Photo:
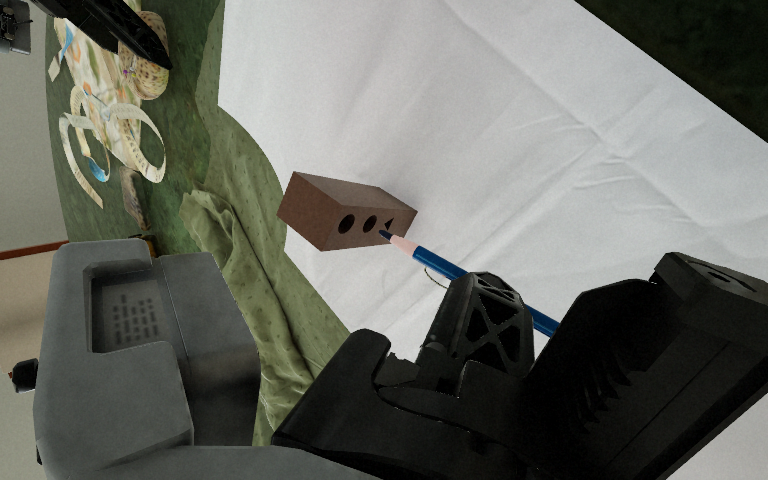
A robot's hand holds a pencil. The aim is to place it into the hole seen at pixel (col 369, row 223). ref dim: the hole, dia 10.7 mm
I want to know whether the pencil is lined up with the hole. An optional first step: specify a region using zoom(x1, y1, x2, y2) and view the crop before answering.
zoom(330, 180, 460, 310)
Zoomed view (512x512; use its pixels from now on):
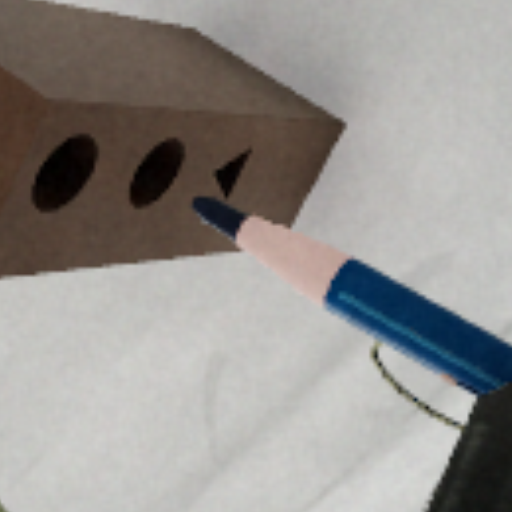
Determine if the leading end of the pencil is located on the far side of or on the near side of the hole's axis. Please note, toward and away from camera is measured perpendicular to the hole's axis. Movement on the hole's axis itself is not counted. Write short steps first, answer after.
Leading end at (193, 200), hole at (157, 173)
Gap along the axis ≈ 10.5 mm
Pushed straight in, it lands at (131, 157)
Its miss has a component of 29.8 px to the near side
Scale that way ≈ 3.67 px/mm
Offset = 29.8 / 3.67 = 8.1 mm
Final answer: Near side
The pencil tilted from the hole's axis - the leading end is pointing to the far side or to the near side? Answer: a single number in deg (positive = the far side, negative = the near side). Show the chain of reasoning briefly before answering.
If it were straight, the pencil would be seen about 64° from end-on
It's seen about 66° from end-on
Its tail end leans 66 - 64 = 2° to the far side, so its leading end points to the near side
Final answer: -2
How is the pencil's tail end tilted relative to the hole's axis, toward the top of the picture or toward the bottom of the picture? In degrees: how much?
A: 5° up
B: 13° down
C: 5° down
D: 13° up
A
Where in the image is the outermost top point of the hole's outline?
(180, 139)
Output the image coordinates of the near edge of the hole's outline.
(141, 162)
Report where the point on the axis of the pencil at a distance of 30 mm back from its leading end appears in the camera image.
(403, 319)
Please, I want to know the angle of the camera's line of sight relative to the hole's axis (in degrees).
62°
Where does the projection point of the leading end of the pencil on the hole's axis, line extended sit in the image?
(216, 214)
